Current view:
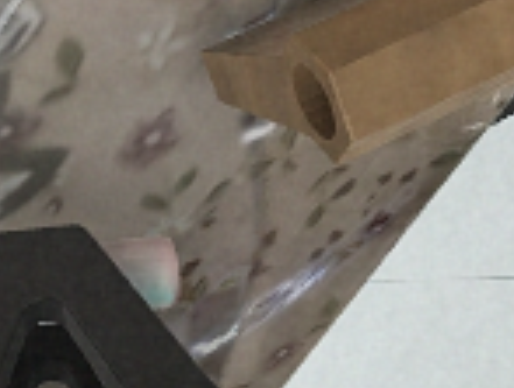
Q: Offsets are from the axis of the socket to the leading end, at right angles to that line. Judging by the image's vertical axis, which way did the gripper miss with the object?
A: Down
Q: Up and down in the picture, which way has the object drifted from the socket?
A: Down
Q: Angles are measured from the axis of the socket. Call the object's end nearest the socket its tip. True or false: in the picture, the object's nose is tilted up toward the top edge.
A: False
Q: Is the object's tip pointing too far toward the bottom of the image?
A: Yes
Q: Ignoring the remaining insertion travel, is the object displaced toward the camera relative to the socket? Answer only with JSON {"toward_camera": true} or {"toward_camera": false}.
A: {"toward_camera": false}
